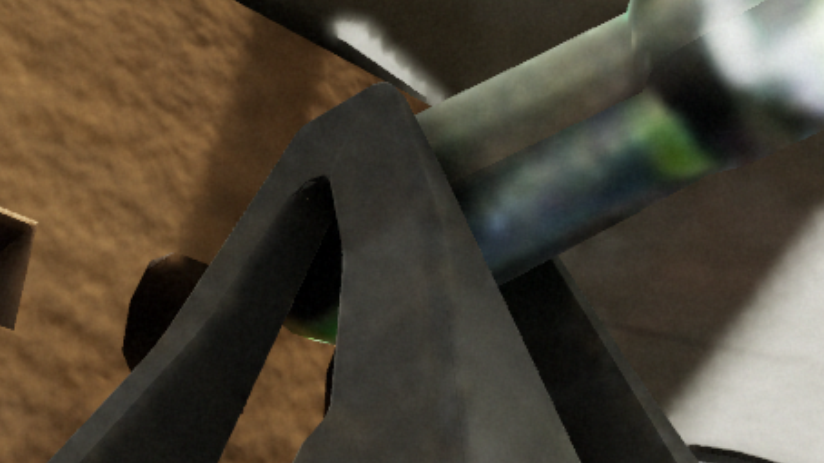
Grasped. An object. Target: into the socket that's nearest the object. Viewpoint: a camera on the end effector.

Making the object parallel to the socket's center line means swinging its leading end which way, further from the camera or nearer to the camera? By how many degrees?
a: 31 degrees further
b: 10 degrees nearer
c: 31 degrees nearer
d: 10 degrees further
d

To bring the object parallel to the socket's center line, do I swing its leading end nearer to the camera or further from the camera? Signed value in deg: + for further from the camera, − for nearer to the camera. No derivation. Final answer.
+10

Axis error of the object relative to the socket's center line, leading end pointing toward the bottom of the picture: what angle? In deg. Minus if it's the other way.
+1

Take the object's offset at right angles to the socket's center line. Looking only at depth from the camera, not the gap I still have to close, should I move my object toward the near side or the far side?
Toward the near side.

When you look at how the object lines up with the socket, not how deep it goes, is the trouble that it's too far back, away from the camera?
Yes

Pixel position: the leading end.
(293, 287)

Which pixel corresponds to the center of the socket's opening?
(196, 336)

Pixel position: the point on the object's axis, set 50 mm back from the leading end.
(629, 94)

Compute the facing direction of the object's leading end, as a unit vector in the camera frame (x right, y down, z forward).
[-0.69, 0.48, 0.54]

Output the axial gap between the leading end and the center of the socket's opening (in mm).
20.0 mm

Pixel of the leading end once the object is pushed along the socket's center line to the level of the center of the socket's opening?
(206, 334)

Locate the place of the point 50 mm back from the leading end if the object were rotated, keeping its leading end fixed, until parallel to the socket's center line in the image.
(603, 122)
